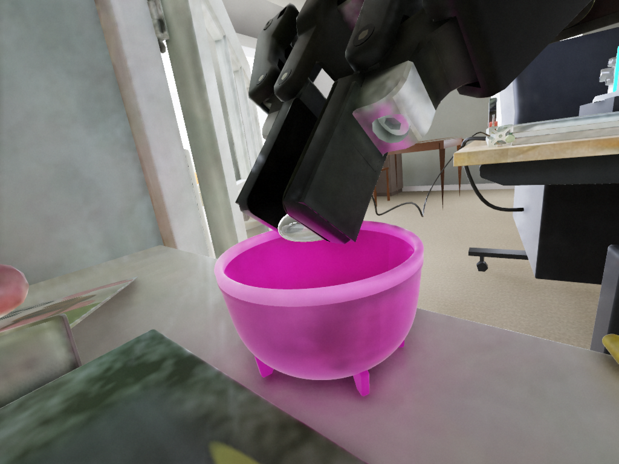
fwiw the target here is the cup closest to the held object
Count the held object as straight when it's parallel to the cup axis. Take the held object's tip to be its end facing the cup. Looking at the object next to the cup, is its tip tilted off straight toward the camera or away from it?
Its tip is tilted off toward the camera.

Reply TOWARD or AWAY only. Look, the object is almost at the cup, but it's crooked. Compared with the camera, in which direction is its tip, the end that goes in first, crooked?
TOWARD

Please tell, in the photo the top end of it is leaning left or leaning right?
right

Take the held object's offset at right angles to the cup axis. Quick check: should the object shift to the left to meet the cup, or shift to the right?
It should shift to the right.

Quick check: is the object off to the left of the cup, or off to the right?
It's off to the left.

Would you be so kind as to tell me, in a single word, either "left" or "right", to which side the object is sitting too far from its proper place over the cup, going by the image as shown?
left
